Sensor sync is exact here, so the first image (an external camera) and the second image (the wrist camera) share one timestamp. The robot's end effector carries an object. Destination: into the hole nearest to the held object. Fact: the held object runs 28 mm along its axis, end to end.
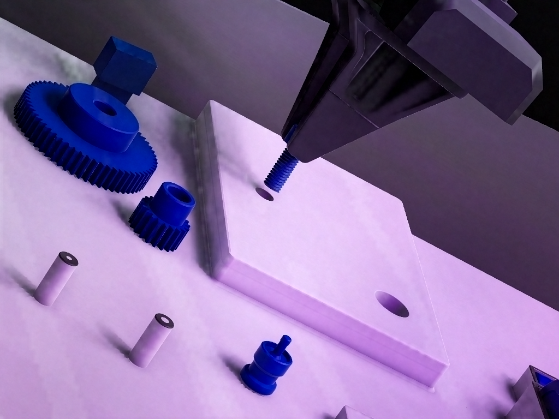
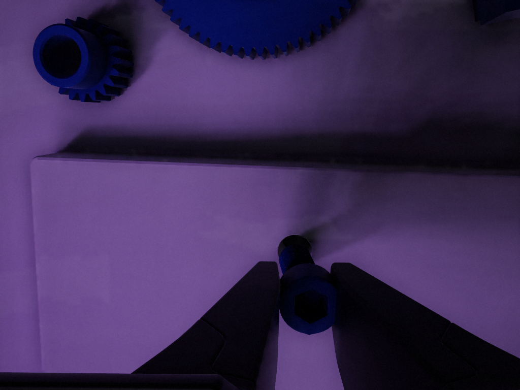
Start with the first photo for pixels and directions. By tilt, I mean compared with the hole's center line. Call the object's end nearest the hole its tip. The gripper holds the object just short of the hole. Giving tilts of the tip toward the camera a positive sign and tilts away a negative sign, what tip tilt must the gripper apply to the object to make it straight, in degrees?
-8°

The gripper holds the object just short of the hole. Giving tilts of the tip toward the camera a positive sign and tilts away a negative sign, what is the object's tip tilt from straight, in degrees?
+8°

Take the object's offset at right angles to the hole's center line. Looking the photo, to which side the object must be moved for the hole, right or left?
Left
